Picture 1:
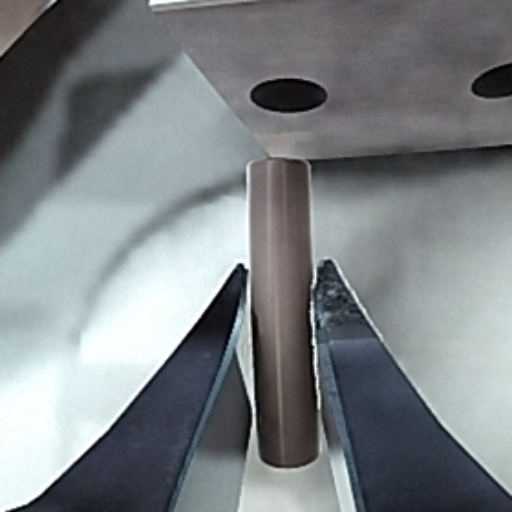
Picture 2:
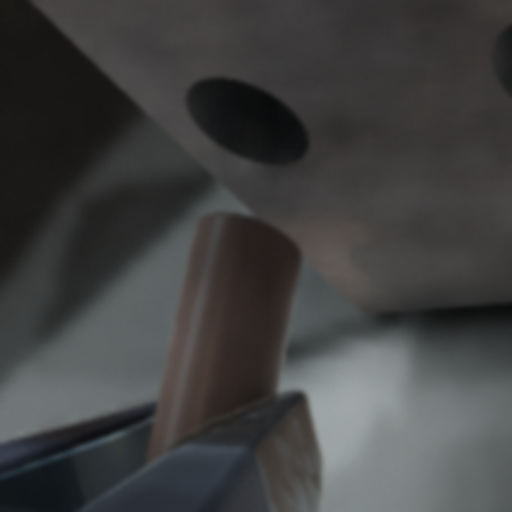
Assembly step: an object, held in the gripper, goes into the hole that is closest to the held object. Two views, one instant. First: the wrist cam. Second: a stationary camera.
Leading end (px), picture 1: [279, 163]
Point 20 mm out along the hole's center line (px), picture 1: [291, 208]

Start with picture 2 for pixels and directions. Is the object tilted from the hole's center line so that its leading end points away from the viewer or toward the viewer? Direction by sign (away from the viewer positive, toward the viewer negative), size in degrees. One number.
-4
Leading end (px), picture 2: [250, 239]

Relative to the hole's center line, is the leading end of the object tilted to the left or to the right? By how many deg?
2 degrees left

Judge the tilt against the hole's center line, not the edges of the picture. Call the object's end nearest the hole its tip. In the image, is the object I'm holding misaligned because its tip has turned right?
No
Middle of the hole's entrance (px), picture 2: [247, 123]
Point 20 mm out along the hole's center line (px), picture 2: [208, 272]
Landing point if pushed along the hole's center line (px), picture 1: [278, 115]
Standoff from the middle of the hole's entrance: 1.0 cm
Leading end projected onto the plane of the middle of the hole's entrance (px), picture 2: [267, 171]
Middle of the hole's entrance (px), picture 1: [288, 97]

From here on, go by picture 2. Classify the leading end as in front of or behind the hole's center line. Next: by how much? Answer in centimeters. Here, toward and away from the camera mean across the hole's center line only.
1.0 cm behind

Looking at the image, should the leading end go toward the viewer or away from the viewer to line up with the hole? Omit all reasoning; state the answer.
Toward
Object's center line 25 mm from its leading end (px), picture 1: [282, 294]
